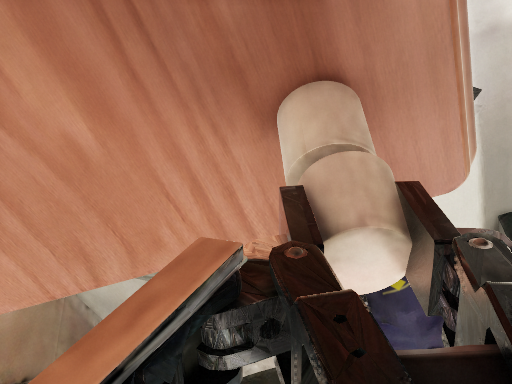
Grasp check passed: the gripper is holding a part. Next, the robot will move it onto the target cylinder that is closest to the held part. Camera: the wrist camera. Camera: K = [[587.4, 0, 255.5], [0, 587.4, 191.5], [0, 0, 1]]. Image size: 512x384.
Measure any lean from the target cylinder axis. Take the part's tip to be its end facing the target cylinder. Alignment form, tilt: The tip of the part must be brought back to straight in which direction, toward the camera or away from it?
The tip must be brought back 3° toward the camera.
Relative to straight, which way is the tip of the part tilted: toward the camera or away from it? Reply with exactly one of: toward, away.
away
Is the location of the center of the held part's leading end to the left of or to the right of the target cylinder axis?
right
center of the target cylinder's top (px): x=332, y=178
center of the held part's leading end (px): x=344, y=186
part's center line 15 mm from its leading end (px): x=353, y=223
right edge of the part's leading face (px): x=393, y=175
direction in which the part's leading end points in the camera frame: [-0.06, -0.70, 0.71]
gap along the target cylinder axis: 4.3 mm
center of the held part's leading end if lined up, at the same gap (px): x=335, y=188
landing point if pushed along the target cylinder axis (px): x=342, y=176
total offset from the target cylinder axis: 2.8 mm
